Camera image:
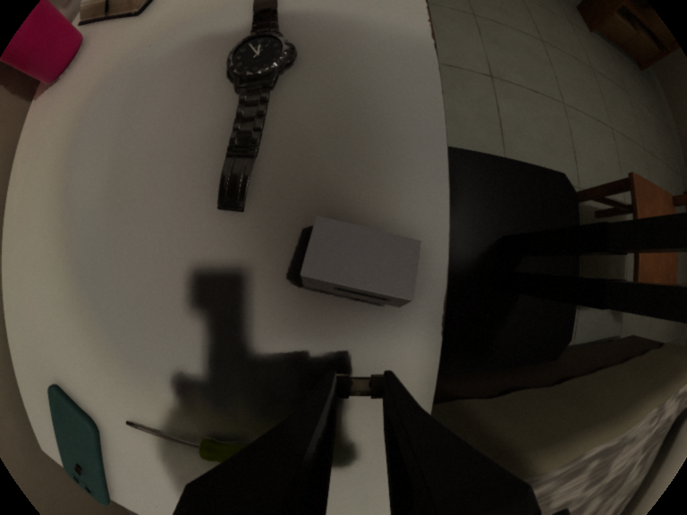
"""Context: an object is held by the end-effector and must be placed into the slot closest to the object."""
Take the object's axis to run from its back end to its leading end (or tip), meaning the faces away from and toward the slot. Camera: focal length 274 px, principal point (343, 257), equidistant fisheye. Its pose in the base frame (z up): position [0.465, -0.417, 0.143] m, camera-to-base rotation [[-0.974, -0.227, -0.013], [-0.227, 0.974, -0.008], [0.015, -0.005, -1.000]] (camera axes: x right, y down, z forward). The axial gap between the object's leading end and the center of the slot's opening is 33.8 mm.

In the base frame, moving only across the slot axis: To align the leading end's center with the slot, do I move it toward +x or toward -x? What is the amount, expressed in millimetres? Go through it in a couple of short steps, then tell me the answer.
Move to the right ≈ -6.2 mm, along [-0.99, -0.04, 0.13]
Move away from the viewer ≈ -2.9 mm, along [-0.14, 0.32, -0.94]
x: -6.2 × -0.99 + -2.9 × -0.14 = 6.5 mm
Final answer: 6.5 mm +x
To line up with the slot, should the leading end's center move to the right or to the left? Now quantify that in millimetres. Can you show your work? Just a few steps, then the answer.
Leading end at (360, 374), slot at (361, 294)
Gap along the axis ≈ 33.8 mm
Pushed straight in, it lands at (375, 298)
Its miss has a component of 14.2 px to the right
Scale that way ≈ 2.3 px/mm
Offset = 14.2 / 2.3 = 6.2 mm
Final answer: 6.2 mm left
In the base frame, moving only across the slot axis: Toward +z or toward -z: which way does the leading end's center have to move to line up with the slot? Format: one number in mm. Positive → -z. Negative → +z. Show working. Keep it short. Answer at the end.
Move to the right ≈ -6.2 mm, along [-0.99, -0.04, 0.13]
Move away from the viewer ≈ -2.9 mm, along [-0.14, 0.32, -0.94]
z: -6.2 × 0.13 + -2.9 × -0.94 = 1.9 mm
Final answer: -1.9
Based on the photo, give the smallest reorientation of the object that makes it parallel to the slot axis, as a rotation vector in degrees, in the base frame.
[-11, 3, -9]
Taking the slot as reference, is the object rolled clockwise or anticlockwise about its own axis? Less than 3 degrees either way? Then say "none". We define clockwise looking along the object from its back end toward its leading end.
anticlockwise
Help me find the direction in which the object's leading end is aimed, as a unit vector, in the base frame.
[0.17, -0.86, -0.48]
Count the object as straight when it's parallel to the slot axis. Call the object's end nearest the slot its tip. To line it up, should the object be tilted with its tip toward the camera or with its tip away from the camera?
Tilt it 9° with its tip toward the camera.
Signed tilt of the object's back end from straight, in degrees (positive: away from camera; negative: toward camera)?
-9°
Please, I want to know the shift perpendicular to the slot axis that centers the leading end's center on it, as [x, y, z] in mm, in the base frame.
[6.5, -0.7, 1.9]
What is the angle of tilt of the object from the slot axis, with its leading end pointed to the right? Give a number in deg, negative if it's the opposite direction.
-11
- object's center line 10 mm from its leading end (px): (359, 397)
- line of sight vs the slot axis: 78 degrees
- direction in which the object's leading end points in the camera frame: [0.02, -0.87, 0.49]
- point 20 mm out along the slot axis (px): (352, 340)
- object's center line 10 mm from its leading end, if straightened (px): (355, 396)
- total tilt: 14 degrees
